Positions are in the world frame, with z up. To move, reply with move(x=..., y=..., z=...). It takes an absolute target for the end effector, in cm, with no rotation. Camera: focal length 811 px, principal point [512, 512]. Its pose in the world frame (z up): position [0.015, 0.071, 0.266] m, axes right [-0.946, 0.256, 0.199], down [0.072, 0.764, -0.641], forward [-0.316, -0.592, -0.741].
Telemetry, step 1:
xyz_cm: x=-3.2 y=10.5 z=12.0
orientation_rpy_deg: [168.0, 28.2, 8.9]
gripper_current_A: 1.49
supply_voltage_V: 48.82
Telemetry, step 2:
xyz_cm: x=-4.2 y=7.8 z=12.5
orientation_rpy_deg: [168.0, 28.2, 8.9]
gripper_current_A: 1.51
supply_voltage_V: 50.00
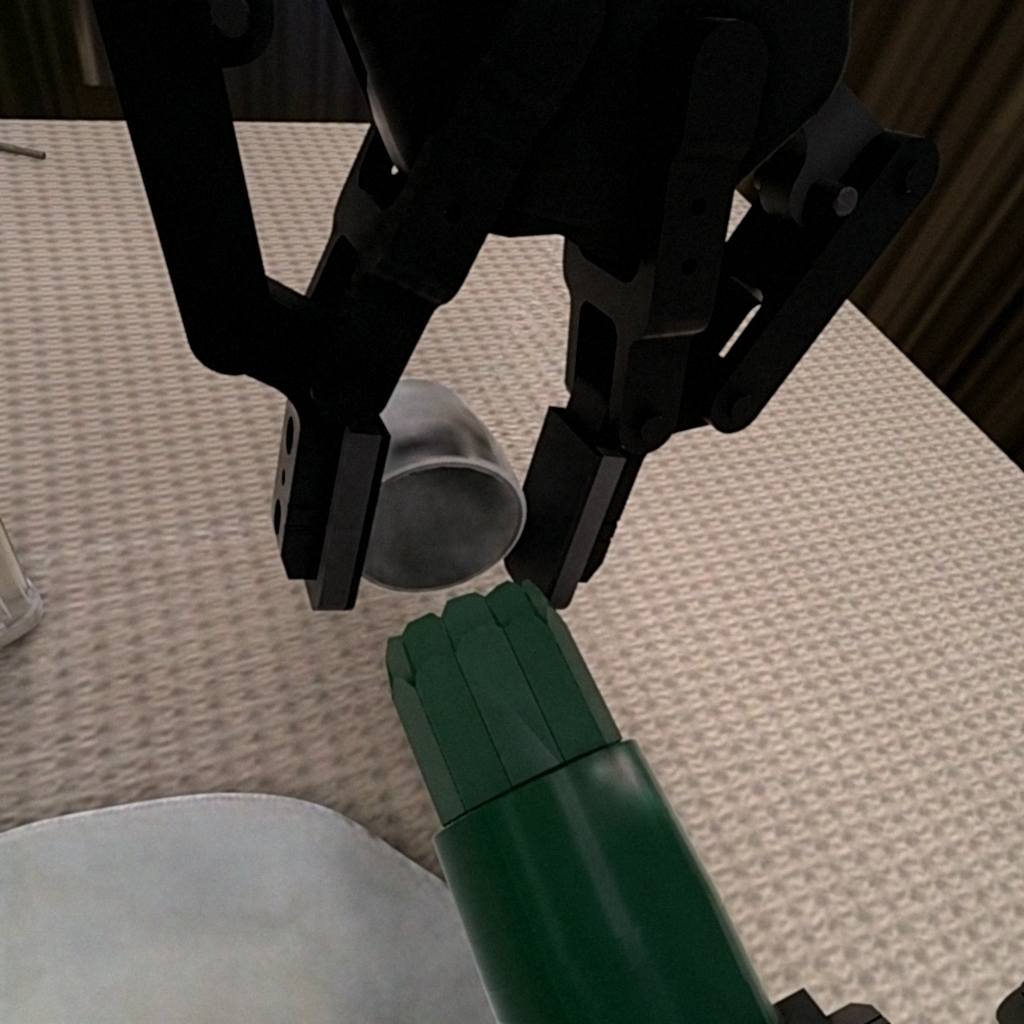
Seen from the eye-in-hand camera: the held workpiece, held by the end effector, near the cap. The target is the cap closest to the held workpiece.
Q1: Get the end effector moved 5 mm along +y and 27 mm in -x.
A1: move(x=-6.9, y=8.3, z=12.5)
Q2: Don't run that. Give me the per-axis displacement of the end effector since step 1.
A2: x=-1.0 y=-2.7 z=0.5
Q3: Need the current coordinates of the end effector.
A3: x=-4.2 y=7.8 z=12.5
